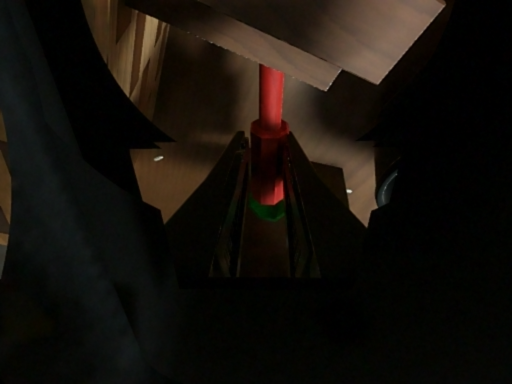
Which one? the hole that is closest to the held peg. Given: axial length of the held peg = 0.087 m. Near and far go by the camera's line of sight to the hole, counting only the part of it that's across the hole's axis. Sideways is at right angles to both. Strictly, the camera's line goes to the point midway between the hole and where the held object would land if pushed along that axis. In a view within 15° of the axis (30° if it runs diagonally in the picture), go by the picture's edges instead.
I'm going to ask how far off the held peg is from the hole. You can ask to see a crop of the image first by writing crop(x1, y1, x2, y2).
crop(190, 70, 370, 250)
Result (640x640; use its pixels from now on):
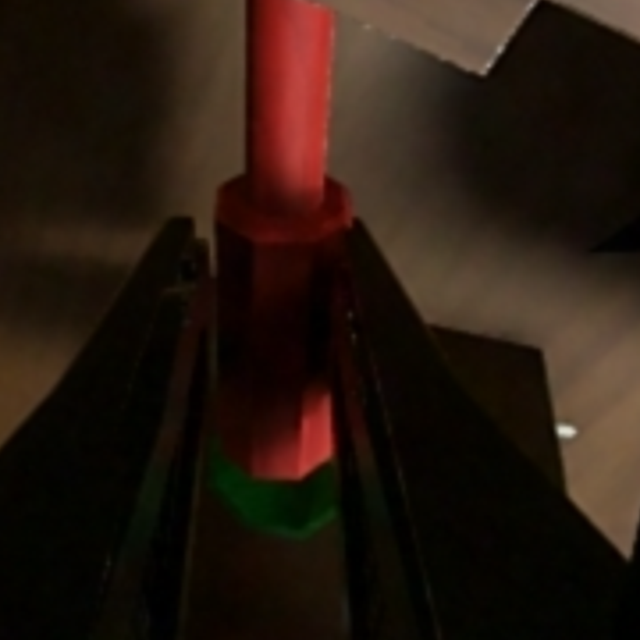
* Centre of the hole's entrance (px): (276, 475)
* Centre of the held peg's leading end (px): (274, 442)
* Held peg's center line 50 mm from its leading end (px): (287, 66)
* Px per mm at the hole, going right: 7.5
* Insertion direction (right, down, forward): [-0.25, 0.58, 0.77]
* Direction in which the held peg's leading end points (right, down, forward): [0.00, 0.71, 0.71]
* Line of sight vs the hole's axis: 38°
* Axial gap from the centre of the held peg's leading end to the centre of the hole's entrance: 7.1 mm
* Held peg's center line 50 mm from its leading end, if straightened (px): (431, 124)
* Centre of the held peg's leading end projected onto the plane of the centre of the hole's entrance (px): (259, 472)
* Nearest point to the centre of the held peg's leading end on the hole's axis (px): (292, 444)
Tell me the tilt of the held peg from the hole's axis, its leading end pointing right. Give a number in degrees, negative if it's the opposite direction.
17
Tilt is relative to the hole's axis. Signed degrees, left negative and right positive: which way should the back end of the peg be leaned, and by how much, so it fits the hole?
+17°
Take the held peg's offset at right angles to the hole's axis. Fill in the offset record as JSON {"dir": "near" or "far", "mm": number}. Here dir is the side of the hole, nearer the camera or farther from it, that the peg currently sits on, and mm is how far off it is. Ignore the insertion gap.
{"dir": "near", "mm": 0.9}
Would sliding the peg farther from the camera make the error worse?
No
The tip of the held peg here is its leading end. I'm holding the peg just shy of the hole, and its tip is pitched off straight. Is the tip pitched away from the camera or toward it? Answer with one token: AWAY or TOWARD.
TOWARD
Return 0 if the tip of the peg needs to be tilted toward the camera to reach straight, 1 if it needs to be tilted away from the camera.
1
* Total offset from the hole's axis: 2.3 mm
